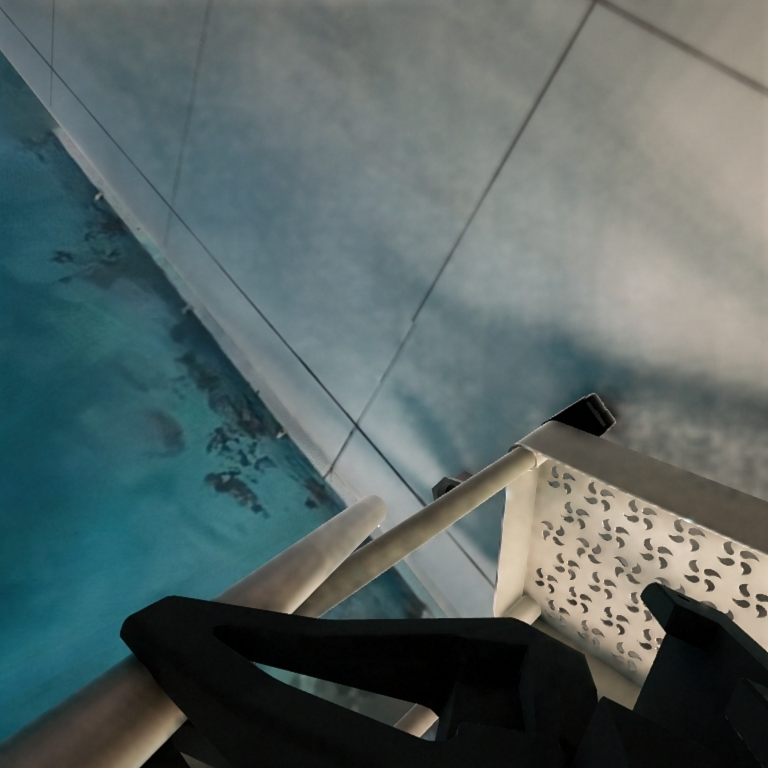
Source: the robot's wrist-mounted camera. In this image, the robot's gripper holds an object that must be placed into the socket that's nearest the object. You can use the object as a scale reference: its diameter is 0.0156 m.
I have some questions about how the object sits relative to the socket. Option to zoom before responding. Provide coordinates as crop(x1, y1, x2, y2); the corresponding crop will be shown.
crop(270, 440, 460, 630)
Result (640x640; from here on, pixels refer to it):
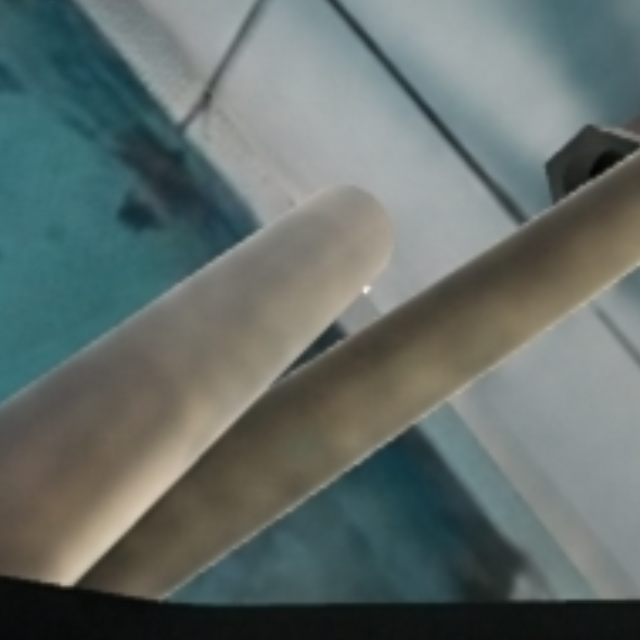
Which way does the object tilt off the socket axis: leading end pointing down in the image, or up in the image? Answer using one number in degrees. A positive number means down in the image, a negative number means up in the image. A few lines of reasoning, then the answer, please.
Leading end at (343, 235)
50 mm back along its center line: (256, 307)
If it were straight, that would be at (218, 250)
The difference has a component of 57.0 px down in the image
At about 8.19 px/mm, that's 57.0 / 8.19 = 7.0 mm
Its rear end leans asin(7.0 / 50) = 8° that way, so its leading end points up in the image
=> -8
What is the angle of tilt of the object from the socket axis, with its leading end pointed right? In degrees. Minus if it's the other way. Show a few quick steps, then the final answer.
Leading end at (343, 235)
50 mm back along its center line: (256, 307)
If it were straight, that would be at (218, 250)
The difference has a component of 37.0 px right
At about 7.4 px/mm, that's 37.0 / 7.4 = 5.0 mm
Its rear end leans asin(5.0 / 50) = 6° that way, so its leading end points left
=> -6
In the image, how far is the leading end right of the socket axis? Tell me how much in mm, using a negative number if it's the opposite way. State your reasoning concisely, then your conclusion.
Leading end at (343, 235), socket at (599, 183)
Gap along the axis ≈ 161.4 mm
Pushed straight in, it lands at (560, 210)
Its miss has a component of 38.9 px left
Scale that way ≈ 4.19 px/mm
Offset = 38.9 / 4.19 = 9.3 mm
=> -9.3
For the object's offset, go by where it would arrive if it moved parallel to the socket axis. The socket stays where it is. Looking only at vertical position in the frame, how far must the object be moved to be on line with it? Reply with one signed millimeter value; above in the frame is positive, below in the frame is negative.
+6.4 mm
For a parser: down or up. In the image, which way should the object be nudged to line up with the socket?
up
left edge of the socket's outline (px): (563, 182)
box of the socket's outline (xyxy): [563, 146, 634, 220]
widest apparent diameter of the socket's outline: 75 px
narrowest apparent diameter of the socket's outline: 71 px
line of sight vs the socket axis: 11°
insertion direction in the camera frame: [0.30, 0.18, 0.94]
